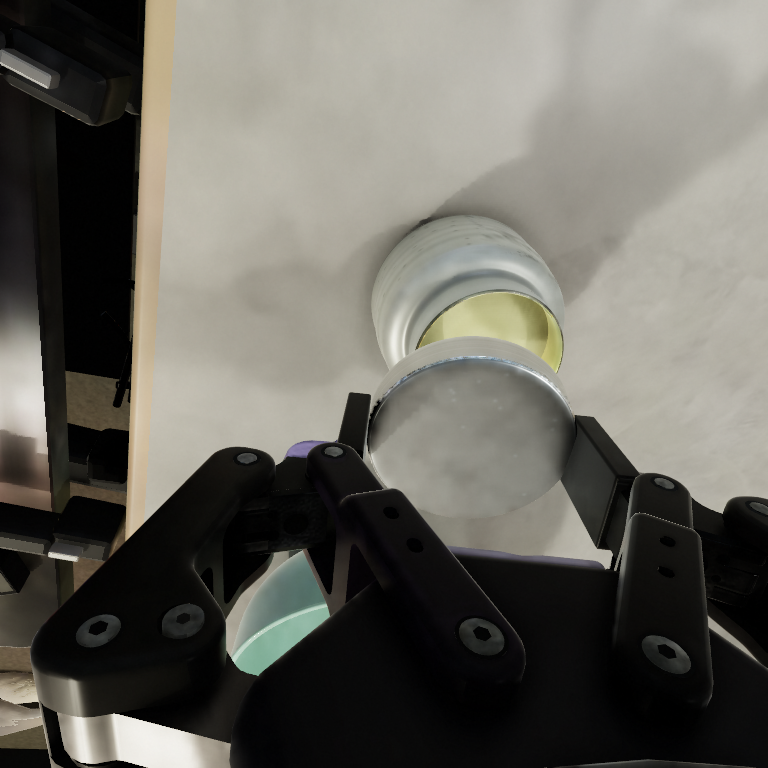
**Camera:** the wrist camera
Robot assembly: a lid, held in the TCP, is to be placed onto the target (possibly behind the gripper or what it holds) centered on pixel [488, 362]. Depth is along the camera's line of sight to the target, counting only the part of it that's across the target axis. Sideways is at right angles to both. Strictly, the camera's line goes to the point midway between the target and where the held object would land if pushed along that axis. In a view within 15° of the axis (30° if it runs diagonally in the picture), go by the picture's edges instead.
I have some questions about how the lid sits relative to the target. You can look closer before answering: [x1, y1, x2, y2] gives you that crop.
[280, 170, 670, 560]
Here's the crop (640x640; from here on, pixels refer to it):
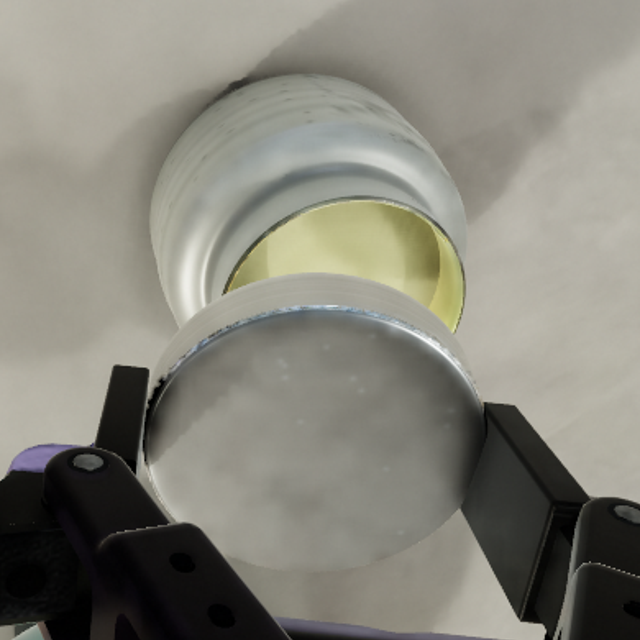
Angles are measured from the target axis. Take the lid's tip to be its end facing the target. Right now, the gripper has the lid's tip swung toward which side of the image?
Right
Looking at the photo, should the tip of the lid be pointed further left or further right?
It should be pointed further left.
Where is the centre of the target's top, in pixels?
(342,315)
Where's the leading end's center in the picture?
(307,414)
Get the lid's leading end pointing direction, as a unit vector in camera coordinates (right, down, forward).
[0.07, -0.55, 0.83]
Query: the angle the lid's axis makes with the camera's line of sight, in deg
37°
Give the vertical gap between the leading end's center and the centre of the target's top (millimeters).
35.4 mm
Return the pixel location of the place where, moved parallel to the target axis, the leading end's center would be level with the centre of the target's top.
(272,323)
